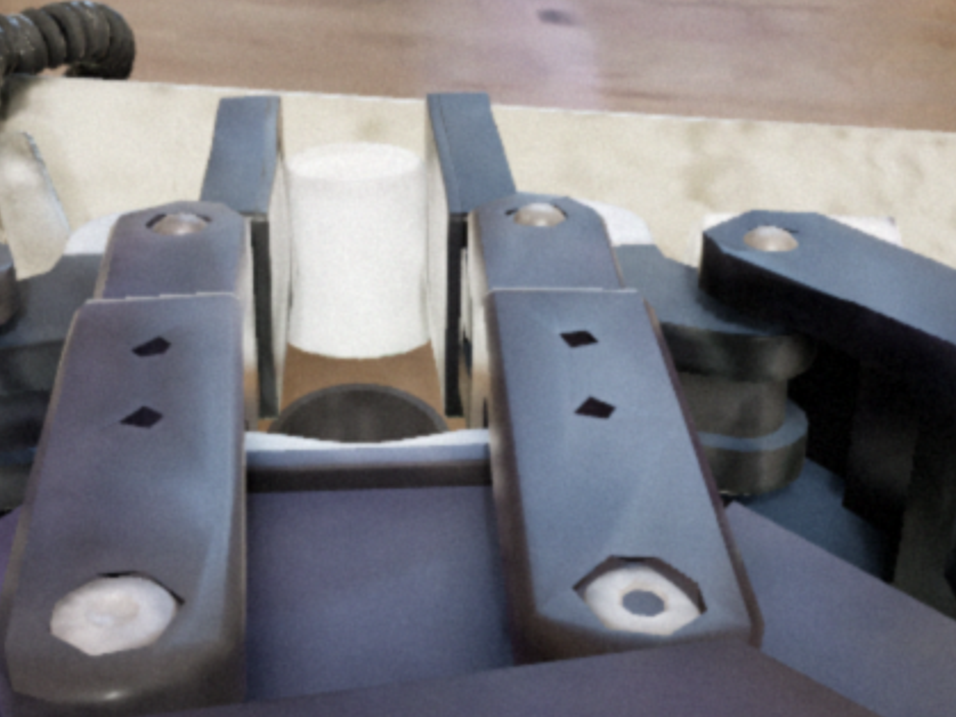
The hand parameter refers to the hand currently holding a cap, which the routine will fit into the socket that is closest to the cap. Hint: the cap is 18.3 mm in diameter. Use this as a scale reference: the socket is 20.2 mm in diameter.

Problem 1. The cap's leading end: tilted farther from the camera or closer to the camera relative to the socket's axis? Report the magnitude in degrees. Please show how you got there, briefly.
If it were straight, the cap would be seen about 51° from end-on
It's seen about 66° from end-on
Its rear end leans 66 - 51 = 15° farther from the camera, so its leading end points closer to the camera
Answer: Closer, 15°
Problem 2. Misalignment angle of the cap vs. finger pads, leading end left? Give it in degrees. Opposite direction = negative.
-1
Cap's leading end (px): x=359, y=328
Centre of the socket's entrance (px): x=358, y=445
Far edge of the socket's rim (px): x=357, y=388
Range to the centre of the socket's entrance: 17.6 cm
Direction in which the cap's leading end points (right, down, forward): [0.02, 0.92, 0.40]
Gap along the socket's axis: 18.1 mm
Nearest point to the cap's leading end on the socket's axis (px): x=356, y=329
